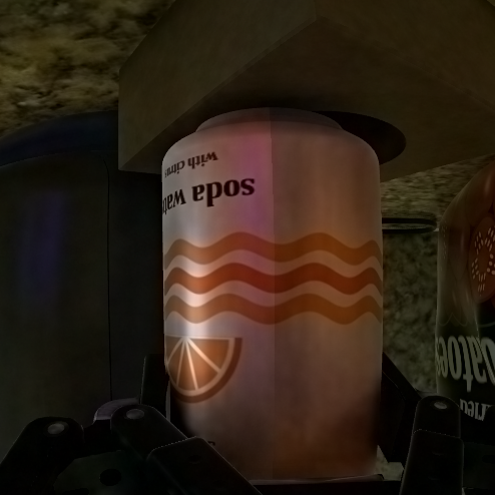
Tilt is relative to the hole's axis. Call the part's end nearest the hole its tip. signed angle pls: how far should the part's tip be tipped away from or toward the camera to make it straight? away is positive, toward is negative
+3°
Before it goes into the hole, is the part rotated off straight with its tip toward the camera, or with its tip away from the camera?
It's rotated with its tip toward the camera.
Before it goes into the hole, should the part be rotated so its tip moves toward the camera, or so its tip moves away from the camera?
It should be rotated so its tip moves away from the camera.
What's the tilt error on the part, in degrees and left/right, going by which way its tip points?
2° right
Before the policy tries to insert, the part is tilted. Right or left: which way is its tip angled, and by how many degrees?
Right, 2 degrees
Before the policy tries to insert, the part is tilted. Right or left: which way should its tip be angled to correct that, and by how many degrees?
Left, 2 degrees
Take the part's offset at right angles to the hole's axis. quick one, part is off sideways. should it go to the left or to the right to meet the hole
to the right
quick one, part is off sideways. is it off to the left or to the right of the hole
to the left
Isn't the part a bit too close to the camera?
Yes
